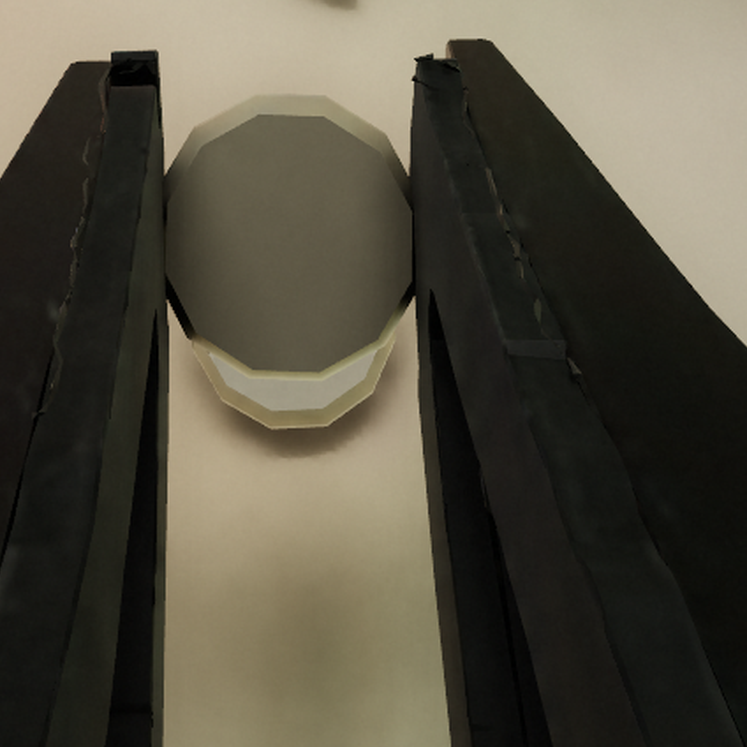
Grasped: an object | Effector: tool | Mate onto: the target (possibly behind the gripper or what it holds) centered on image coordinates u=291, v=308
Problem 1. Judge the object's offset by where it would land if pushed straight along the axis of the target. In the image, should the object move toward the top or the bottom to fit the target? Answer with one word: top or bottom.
top
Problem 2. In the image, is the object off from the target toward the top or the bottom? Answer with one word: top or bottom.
bottom
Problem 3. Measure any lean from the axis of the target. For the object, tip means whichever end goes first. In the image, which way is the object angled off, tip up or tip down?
Tip up
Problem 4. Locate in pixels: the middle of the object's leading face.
(286, 224)
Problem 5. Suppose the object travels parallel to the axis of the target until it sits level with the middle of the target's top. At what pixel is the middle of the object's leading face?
(297, 336)
